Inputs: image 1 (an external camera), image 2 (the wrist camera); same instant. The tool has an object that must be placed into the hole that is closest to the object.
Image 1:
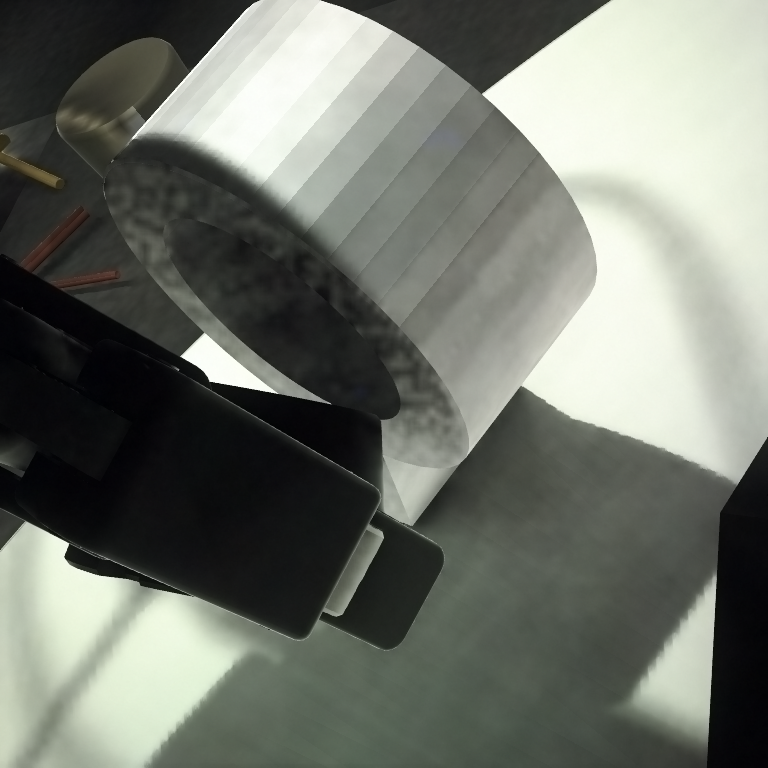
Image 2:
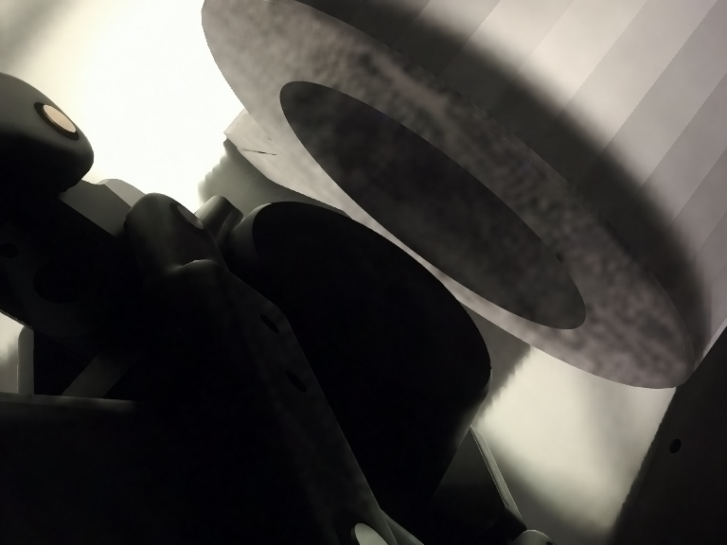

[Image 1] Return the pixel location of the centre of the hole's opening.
(280, 322)
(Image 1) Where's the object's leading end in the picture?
(261, 394)
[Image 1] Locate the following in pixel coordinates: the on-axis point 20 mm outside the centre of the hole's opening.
(216, 399)
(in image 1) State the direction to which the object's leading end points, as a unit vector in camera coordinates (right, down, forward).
[0.18, -0.98, 0.05]
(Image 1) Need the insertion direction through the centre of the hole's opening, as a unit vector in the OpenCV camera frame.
[0.59, -0.75, 0.30]
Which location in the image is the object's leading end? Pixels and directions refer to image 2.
(376, 290)
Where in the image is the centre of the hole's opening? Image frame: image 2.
(424, 213)
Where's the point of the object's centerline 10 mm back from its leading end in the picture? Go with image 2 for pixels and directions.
(343, 335)
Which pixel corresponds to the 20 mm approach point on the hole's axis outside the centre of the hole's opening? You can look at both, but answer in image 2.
(344, 315)
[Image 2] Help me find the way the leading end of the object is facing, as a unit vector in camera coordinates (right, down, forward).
[0.54, -0.74, -0.40]
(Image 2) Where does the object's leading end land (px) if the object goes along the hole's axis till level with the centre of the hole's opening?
(427, 226)
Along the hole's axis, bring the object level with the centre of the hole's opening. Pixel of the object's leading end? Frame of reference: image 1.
(303, 342)
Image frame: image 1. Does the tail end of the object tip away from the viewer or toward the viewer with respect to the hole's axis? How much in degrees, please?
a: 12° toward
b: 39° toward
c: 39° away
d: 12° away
d
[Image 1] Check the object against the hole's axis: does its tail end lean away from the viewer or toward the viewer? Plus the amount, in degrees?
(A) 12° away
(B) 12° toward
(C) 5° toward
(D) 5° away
A
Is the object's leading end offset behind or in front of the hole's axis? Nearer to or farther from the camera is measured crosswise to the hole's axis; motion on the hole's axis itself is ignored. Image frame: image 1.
behind
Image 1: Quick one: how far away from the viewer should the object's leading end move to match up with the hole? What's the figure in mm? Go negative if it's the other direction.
-0.9
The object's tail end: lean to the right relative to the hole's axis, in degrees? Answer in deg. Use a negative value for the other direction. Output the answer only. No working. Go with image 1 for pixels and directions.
+29
